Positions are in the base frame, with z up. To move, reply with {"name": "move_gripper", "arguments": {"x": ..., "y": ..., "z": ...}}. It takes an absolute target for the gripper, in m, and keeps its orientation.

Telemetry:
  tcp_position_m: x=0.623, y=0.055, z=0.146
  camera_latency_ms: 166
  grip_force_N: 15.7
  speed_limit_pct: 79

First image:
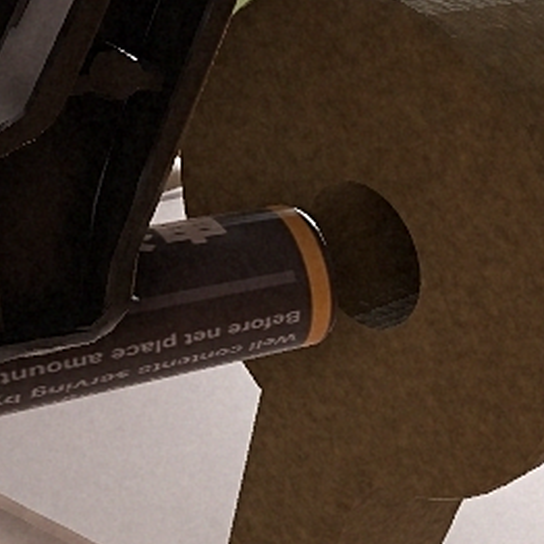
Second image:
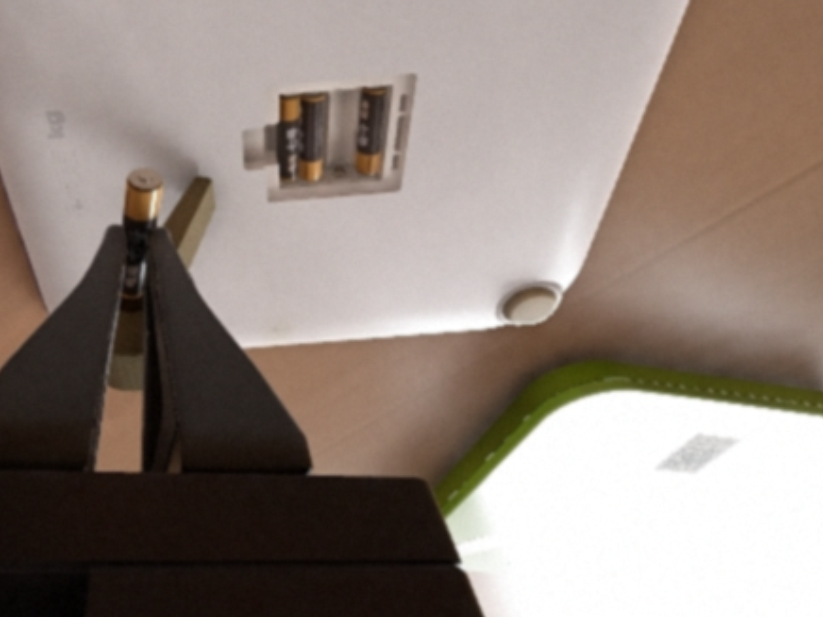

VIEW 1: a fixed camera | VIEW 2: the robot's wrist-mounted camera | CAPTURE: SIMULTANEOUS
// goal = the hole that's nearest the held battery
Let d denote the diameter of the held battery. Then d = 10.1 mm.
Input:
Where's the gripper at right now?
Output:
x=0.623, y=0.055, z=0.146
